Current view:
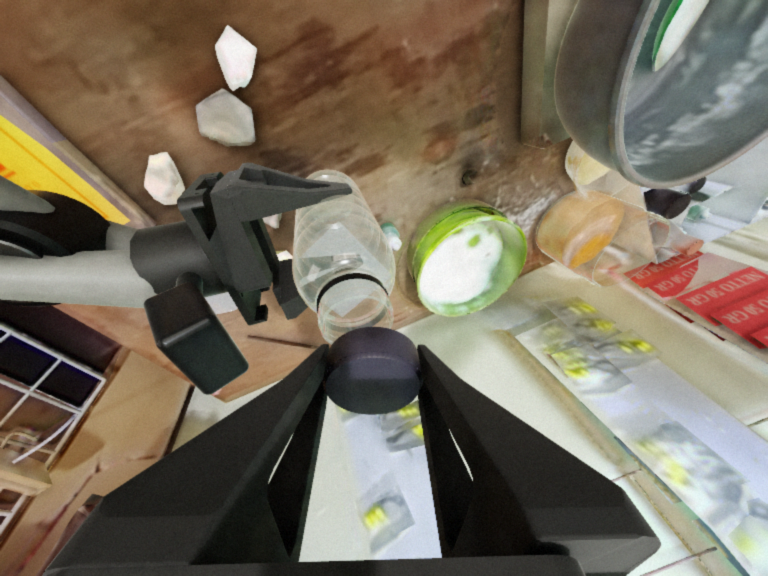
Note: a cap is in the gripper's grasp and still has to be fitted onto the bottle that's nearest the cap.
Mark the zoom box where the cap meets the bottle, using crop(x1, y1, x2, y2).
crop(280, 280, 440, 440)
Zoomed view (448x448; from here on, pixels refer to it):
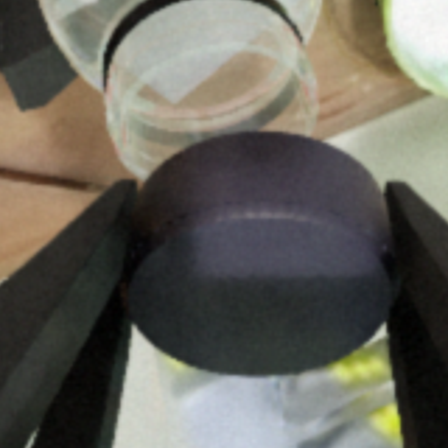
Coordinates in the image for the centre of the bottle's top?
(218, 124)
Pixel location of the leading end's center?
(261, 224)
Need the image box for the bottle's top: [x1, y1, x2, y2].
[112, 43, 318, 194]
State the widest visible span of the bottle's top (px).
209
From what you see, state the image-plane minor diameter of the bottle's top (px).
145
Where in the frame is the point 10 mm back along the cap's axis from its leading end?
(260, 280)
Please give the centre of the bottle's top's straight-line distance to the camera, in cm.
12.9 cm
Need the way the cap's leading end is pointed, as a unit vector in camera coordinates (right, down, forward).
[-0.03, -0.57, 0.82]
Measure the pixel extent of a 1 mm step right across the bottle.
5.7
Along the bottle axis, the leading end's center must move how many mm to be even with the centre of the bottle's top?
23 mm
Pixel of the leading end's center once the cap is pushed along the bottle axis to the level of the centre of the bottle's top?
(235, 120)
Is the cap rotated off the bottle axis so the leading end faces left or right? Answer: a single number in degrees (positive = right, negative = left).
11
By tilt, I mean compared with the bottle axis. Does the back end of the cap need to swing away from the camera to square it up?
Yes
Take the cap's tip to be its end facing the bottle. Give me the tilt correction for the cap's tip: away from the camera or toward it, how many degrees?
Toward the camera, 4°
